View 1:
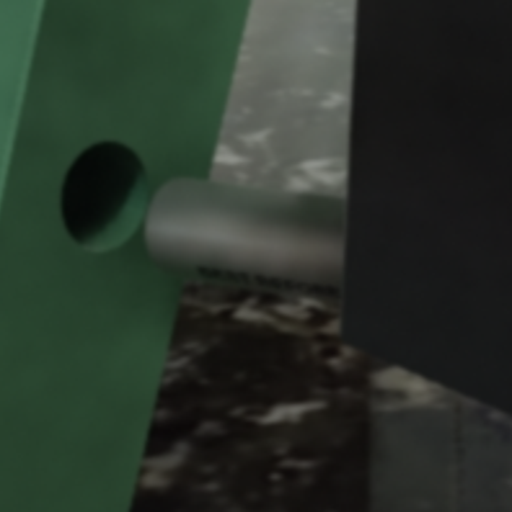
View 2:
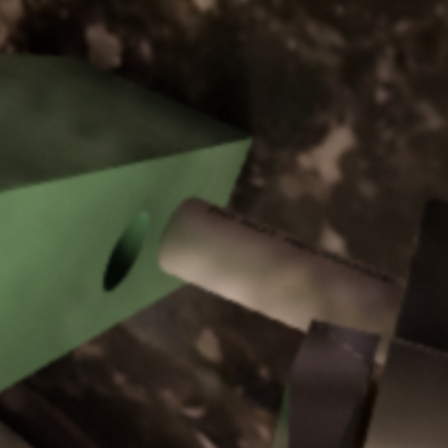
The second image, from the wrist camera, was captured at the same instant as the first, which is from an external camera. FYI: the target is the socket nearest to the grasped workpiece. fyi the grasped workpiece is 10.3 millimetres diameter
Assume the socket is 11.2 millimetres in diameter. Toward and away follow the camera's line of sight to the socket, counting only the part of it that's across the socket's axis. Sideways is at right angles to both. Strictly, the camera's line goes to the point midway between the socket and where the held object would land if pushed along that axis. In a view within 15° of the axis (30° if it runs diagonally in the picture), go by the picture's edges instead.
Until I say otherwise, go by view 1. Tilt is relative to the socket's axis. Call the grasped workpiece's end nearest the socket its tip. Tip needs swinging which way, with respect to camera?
Away from the camera.

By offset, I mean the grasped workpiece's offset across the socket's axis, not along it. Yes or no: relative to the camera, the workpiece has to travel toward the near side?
Yes

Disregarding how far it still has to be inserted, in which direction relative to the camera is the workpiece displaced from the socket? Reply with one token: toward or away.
away

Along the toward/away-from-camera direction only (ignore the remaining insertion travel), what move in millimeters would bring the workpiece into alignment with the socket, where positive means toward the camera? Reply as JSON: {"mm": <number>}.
{"mm": 5.0}

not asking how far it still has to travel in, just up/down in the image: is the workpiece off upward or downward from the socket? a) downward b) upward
a

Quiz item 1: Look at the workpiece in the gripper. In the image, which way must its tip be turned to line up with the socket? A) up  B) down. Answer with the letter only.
A

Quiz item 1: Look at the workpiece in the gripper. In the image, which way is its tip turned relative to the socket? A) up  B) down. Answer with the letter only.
B
